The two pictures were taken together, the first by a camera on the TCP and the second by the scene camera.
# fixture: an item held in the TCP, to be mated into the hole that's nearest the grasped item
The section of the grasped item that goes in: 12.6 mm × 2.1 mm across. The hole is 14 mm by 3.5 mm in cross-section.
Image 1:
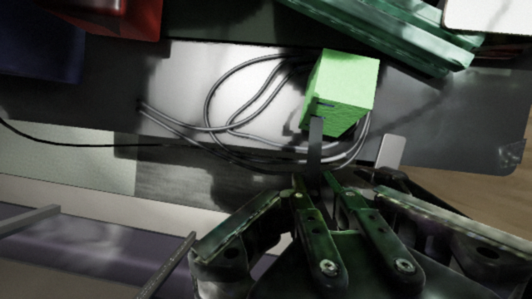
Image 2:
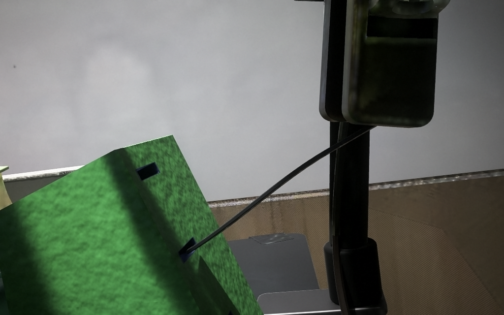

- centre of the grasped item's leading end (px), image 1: (317, 117)
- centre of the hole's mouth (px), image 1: (317, 116)
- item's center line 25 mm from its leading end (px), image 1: (315, 141)
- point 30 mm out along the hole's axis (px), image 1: (311, 146)
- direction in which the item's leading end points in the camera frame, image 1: [0.17, -0.92, 0.36]
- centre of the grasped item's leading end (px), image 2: (191, 249)
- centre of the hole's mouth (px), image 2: (188, 249)
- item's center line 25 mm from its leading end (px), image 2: (259, 204)
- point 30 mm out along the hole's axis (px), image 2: (277, 209)
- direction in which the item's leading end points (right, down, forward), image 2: [-0.81, 0.56, 0.14]
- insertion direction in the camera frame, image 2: [-0.88, 0.43, 0.21]
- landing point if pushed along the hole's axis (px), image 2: (189, 250)
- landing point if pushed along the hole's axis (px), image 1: (317, 116)

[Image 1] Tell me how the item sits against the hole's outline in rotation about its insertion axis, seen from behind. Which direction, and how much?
Clockwise, 8 degrees

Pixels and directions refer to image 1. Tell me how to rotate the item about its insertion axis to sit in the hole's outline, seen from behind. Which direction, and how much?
Counterclockwise, 8 degrees

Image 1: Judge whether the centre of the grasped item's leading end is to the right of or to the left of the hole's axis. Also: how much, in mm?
0.1 mm right

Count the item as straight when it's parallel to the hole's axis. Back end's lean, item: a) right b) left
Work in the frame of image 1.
a

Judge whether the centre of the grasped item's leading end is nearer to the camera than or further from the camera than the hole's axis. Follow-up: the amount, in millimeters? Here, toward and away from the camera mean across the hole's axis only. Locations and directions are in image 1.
0.5 mm further

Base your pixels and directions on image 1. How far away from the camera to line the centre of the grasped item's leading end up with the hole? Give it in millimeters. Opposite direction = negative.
-0.5

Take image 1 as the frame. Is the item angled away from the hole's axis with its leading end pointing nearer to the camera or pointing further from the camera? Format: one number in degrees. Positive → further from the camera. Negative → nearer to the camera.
8

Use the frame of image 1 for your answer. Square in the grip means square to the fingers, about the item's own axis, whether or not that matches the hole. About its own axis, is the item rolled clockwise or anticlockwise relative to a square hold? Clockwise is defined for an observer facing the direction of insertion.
clockwise

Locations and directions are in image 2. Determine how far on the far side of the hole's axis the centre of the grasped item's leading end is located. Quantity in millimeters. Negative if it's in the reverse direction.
0.3
